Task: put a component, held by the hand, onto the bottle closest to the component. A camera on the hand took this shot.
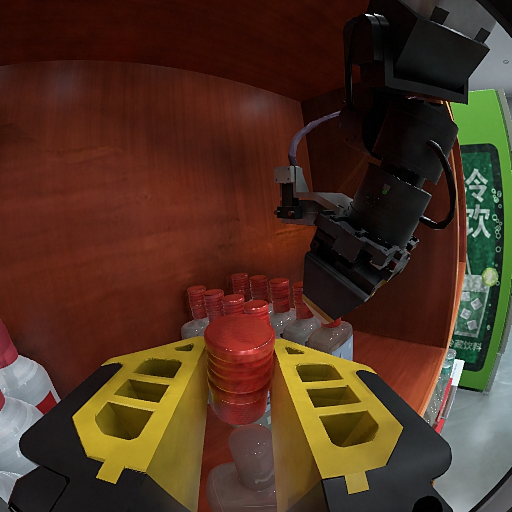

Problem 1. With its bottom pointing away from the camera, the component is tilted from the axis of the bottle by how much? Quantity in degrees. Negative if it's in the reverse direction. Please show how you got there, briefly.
Bottom at x=239, y=405
30 mm back along its center line: x=239, y=346
If it were straight, that would be at x=227, y=340
The difference has a component of 6.6 px toward the camera
At about 1.42 px/mm, that's 6.6 / 1.42 = 4.6 mm
Its back end leans asin(4.6 / 30) = 9° that way, so its bottom points away from the camera
Answer: 9
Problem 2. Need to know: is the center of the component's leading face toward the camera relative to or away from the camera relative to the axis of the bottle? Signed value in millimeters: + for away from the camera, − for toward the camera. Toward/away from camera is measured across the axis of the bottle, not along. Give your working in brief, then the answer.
Bottom at x=239, y=405, bottle at x=250, y=439
Gap along the axis ≈ 16.8 mm
Pushed straight on, it lands at x=245, y=432
Its miss has a component of 7.6 px away from the camera
Scale that way ≈ 1.69 px/mm
Offset = 7.6 / 1.69 = 4.5 mm
Answer: 4.5
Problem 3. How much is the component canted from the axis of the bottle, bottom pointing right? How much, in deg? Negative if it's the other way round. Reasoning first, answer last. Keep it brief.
Bottom at x=239, y=405
30 mm back along its center line: x=239, y=346
If it were straight, that would be at x=227, y=340
The difference has a component of 10.9 px right
At about 3.03 px/mm, that's 10.9 / 3.03 = 3.6 mm
Its back end leans asin(3.6 / 30) = 7° that way, so its bottom points left
Answer: -7
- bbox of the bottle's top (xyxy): [228, 423, 272, 455]
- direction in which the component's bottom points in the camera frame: [-0.03, 0.95, 0.30]
